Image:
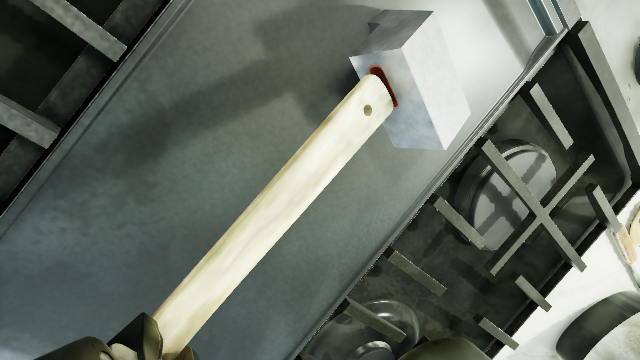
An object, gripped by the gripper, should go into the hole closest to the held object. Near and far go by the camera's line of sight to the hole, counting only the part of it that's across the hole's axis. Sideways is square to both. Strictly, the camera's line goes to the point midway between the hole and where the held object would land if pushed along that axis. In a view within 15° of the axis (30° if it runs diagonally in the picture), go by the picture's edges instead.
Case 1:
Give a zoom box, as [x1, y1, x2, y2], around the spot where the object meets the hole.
[260, 0, 470, 210]
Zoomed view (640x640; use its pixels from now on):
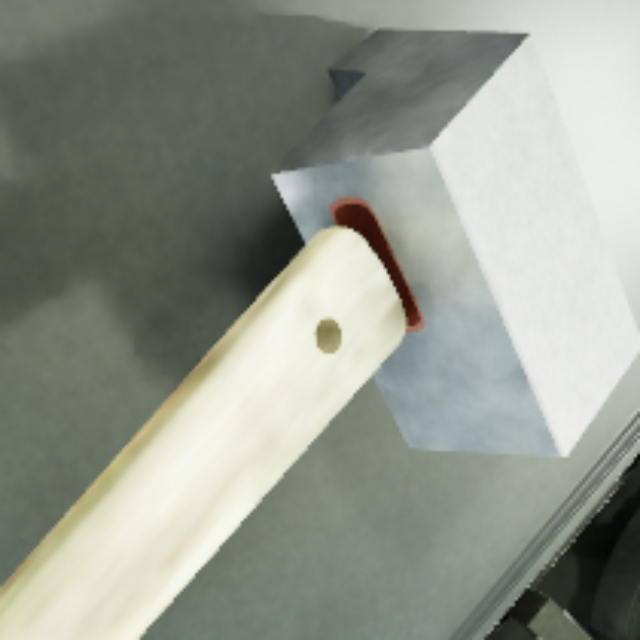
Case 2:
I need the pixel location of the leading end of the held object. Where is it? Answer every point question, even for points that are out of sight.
(374, 271)
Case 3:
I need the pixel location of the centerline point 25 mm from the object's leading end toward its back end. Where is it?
(300, 357)
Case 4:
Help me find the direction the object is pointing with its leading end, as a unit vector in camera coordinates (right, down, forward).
[0.59, -0.70, 0.42]
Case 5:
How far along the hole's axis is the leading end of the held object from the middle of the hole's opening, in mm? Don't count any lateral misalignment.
3.2 mm
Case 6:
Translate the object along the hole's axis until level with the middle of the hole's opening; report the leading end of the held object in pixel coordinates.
(383, 261)
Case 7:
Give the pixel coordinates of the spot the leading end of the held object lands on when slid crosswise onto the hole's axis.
(369, 277)
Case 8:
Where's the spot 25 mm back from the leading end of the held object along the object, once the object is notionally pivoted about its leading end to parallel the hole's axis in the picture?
(300, 357)
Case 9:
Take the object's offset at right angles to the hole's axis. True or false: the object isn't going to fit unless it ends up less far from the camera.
False
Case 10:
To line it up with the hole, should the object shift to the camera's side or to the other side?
the other side
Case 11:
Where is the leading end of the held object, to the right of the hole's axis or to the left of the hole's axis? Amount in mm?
0.0 mm
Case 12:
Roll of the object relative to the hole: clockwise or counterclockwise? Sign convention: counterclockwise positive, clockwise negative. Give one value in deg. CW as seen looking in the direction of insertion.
6.0
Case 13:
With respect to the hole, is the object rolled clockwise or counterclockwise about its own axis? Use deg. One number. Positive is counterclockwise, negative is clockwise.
6.0
